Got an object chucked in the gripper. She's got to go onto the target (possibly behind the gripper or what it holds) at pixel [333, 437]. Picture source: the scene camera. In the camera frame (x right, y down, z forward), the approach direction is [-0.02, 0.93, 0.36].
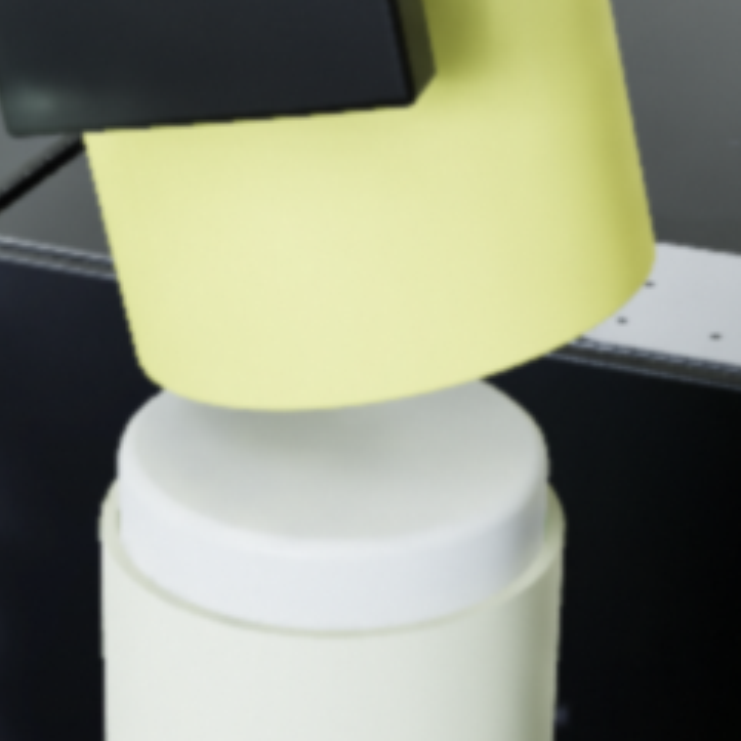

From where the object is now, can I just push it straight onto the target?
No. Tilt the object's tail end 13° to the right and 3° nearer to the camera, pivoting on its bottom. Shift the object 3.4 mm to the left and 4.6 mm nearer to the camera. Then push it straight on.
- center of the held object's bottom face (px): (395, 295)
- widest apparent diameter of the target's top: 434 px
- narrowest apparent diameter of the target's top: 203 px
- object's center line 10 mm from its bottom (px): (360, 135)
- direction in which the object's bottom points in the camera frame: [0.20, 0.93, 0.30]
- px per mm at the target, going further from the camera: 8.1
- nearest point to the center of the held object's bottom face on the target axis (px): (335, 327)
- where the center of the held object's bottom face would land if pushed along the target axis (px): (392, 401)
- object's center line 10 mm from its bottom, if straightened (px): (398, 134)
